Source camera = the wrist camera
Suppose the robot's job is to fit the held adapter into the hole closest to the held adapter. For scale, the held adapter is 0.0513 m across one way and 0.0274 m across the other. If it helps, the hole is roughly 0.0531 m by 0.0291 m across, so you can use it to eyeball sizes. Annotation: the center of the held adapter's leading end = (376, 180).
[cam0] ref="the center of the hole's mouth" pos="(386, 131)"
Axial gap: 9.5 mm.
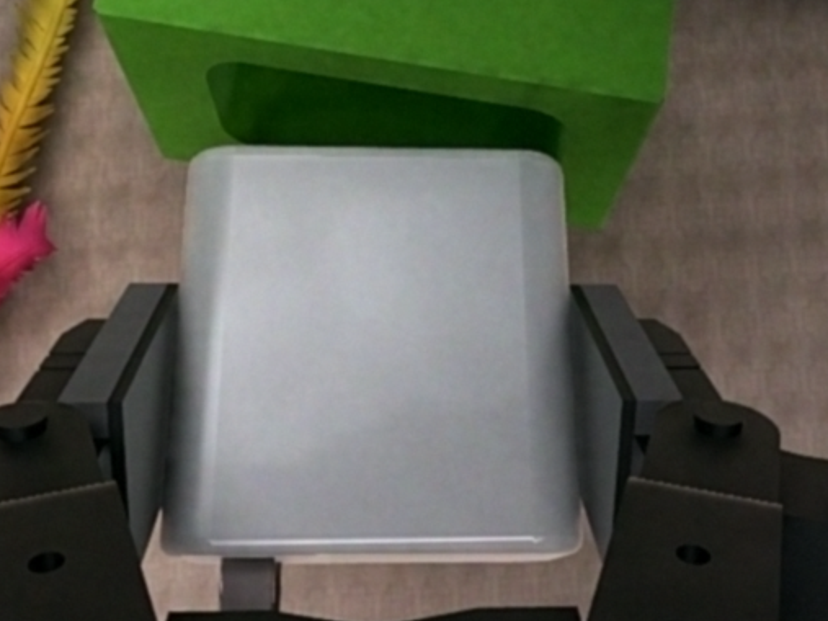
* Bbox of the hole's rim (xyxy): [198, 55, 576, 197]
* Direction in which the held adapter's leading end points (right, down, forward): [-0.01, -0.93, 0.36]
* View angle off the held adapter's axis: 69 deg
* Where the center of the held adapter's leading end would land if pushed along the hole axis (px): (388, 121)
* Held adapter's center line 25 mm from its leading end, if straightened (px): (343, 347)
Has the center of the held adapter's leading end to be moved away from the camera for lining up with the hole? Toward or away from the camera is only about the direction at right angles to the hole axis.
Yes
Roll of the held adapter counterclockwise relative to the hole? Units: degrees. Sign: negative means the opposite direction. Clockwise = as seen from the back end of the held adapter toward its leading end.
-2
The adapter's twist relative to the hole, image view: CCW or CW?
CW
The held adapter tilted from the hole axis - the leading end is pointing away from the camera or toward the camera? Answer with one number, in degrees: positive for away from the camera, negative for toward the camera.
-1
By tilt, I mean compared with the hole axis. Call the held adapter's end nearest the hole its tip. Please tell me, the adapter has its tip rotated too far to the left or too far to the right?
Too far to the left.
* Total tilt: 10 deg
